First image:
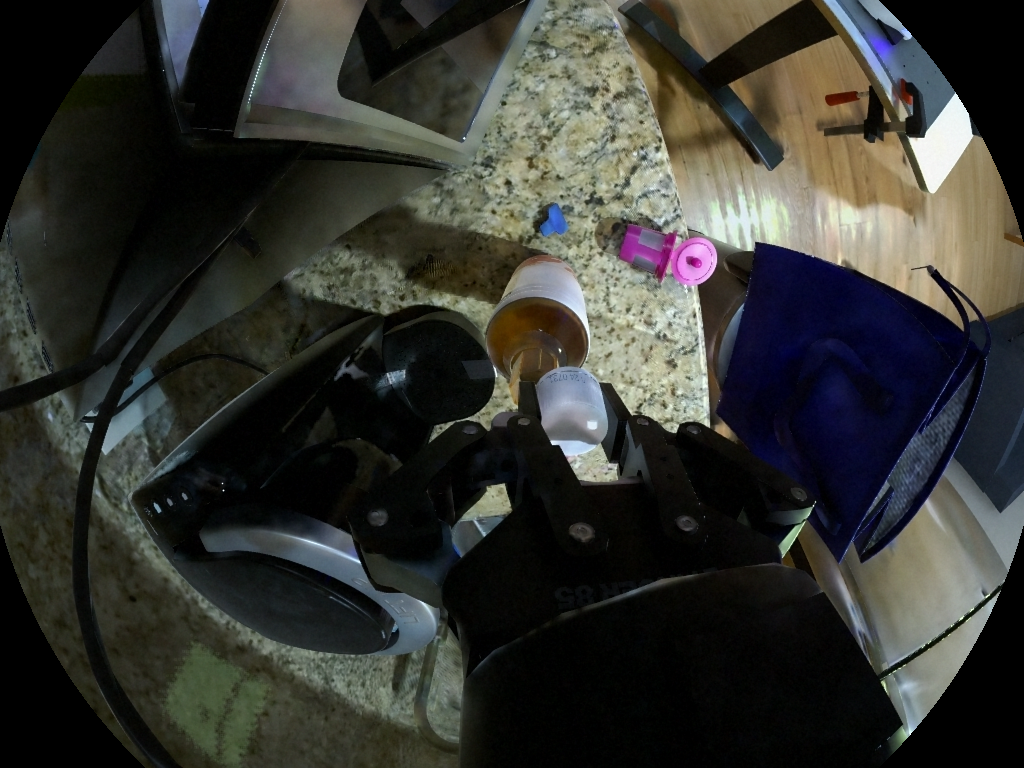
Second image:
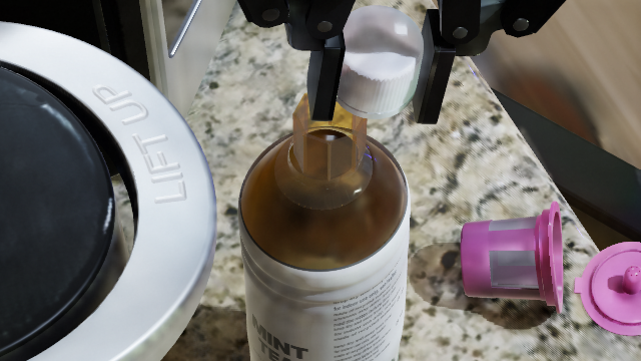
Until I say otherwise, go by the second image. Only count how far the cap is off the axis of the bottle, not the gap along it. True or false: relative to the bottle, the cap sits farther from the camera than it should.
True
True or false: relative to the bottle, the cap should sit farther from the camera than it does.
False
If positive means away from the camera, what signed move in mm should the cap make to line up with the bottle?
-7 mm
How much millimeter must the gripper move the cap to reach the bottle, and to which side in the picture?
14 mm to the left
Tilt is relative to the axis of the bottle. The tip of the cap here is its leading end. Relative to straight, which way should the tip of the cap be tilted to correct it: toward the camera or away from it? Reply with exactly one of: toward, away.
toward
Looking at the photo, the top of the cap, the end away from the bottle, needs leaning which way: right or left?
left
